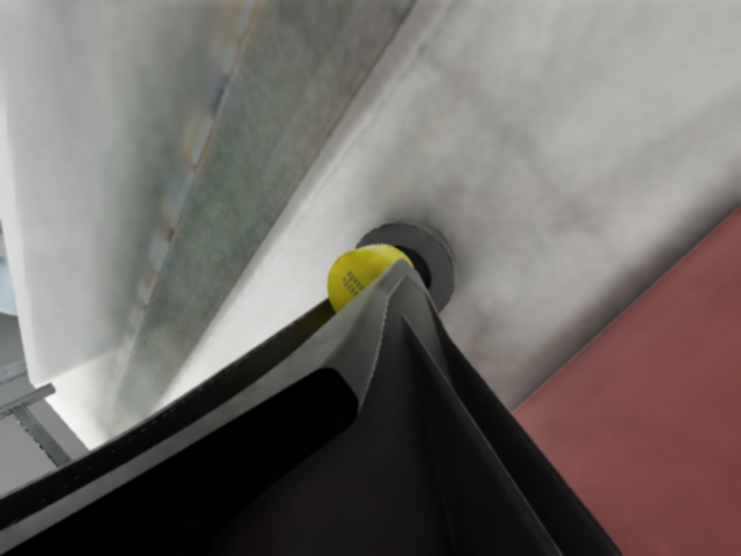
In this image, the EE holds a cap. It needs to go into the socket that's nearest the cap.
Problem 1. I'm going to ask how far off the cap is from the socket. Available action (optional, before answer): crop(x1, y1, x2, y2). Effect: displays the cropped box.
crop(260, 160, 450, 350)
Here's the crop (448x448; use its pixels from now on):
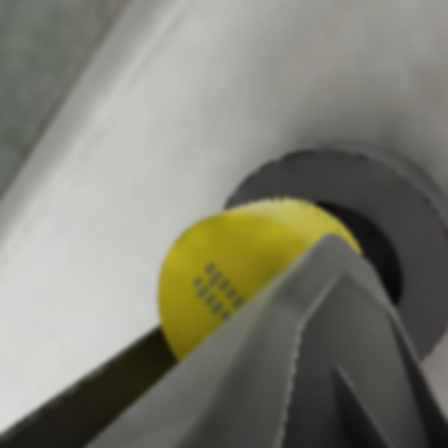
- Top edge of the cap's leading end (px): [290, 198]
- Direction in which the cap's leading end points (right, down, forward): [0.44, -0.22, 0.87]
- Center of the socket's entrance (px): [323, 278]

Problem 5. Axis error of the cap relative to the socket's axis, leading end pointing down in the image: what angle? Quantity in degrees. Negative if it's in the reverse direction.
5
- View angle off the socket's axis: 25°
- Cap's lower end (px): [285, 285]
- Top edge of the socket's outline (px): [327, 202]
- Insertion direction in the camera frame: [0.37, -0.33, 0.87]

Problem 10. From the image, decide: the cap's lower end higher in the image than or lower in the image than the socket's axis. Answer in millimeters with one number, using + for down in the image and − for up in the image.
-7.1

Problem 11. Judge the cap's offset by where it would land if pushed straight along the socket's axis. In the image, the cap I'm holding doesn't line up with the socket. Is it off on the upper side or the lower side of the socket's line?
upper
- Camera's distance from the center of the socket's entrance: 12.7 cm
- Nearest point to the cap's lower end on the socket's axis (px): [287, 320]
